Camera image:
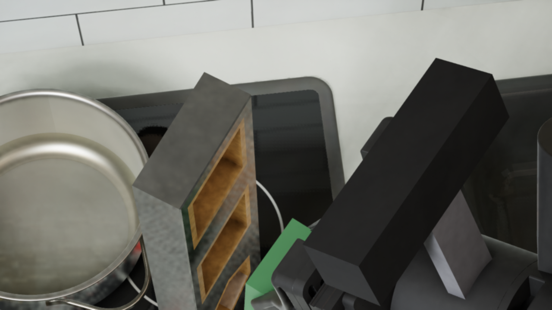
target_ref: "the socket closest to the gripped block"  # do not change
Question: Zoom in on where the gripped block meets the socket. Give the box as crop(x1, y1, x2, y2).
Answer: crop(130, 90, 350, 310)
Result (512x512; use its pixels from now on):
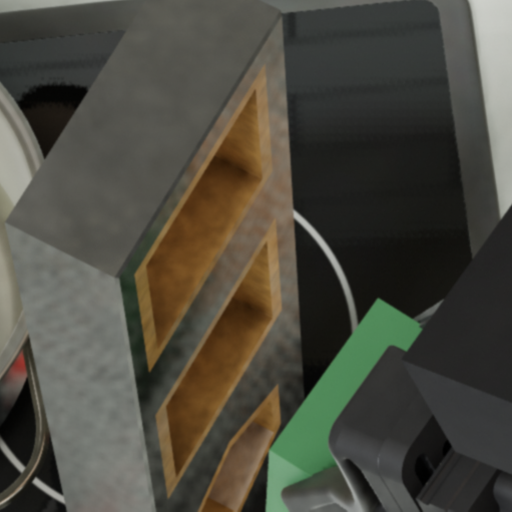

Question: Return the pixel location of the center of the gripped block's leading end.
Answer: (320, 408)

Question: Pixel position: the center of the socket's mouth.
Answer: (220, 360)

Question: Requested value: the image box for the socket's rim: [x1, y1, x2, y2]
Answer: [166, 240, 272, 477]

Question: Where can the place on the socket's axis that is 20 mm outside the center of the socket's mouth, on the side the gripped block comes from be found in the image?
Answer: (309, 405)

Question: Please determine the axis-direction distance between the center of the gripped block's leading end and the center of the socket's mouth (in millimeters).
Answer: 22.9 mm

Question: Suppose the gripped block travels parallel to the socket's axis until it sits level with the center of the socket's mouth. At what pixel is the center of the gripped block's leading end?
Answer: (218, 356)

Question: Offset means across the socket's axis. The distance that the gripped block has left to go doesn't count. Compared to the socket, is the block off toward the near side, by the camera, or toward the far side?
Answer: Toward the near side, 3.4 mm.

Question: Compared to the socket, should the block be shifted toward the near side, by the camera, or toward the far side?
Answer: Toward the far side, 3.4 mm.

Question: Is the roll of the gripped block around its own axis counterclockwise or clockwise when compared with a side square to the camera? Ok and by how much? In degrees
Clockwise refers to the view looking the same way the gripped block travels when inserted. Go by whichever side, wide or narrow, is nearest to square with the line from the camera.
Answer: Clockwise, 19°

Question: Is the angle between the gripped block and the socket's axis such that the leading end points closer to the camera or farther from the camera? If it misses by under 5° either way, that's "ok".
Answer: ok

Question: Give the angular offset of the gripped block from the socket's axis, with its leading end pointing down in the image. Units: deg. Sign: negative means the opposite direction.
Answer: -5

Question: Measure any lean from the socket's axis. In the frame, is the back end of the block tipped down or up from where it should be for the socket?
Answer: down
